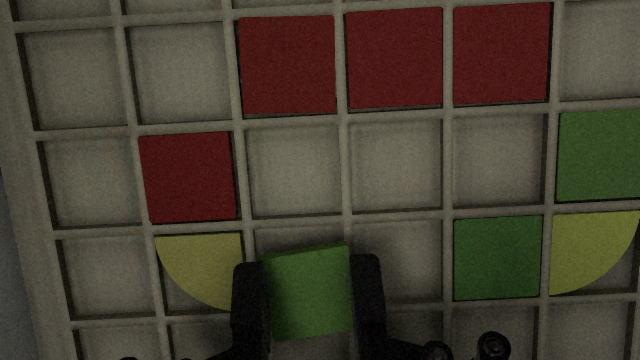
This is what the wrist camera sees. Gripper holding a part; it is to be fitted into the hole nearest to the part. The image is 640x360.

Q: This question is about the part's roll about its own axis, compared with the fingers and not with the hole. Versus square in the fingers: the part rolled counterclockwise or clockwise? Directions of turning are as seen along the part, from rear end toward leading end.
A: counterclockwise
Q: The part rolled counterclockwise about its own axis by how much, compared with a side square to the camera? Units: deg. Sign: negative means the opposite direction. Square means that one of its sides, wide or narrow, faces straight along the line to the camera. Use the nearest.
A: 11
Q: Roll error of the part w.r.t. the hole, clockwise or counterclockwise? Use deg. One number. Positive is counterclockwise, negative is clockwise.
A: 7
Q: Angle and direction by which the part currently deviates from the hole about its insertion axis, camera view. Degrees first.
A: 7° counterclockwise
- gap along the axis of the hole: 7.4 mm
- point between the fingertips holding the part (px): (308, 282)
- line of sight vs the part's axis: 26°
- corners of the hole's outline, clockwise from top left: (252, 229), (343, 224), (347, 307), (259, 311)
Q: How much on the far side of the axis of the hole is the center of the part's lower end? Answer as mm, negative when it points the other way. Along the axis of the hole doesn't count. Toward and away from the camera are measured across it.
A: 2.9
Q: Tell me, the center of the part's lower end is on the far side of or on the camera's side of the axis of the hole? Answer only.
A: far side
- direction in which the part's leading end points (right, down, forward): [-0.01, -0.24, 0.97]
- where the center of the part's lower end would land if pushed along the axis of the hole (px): (310, 278)
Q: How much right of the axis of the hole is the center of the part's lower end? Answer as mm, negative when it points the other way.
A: 3.1
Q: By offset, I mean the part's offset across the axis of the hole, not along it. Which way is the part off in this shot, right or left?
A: It's off to the right.
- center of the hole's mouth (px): (300, 269)
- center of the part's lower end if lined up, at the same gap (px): (299, 279)
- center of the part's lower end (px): (310, 289)
